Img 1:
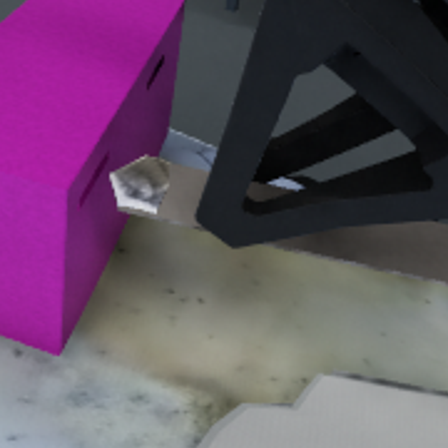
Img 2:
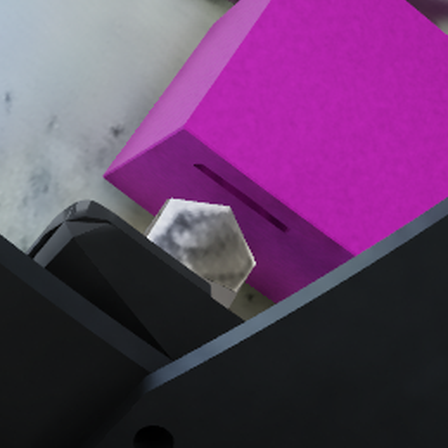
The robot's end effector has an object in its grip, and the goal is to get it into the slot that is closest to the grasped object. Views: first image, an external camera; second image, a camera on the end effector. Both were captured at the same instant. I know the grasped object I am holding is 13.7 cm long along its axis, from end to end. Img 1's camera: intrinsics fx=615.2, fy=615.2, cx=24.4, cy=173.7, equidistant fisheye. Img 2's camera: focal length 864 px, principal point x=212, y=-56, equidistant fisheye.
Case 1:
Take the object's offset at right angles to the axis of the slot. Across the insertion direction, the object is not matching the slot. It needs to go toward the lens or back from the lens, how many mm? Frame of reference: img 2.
Back from the lens, 5.5 mm.

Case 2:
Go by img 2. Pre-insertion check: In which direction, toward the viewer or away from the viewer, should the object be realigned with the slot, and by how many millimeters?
Away from the viewer, 5.5 mm

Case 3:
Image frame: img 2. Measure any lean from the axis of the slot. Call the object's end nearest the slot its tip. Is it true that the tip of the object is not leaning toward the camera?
Yes

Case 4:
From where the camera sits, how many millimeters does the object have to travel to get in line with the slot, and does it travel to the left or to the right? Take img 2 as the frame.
2.0 mm, to the right
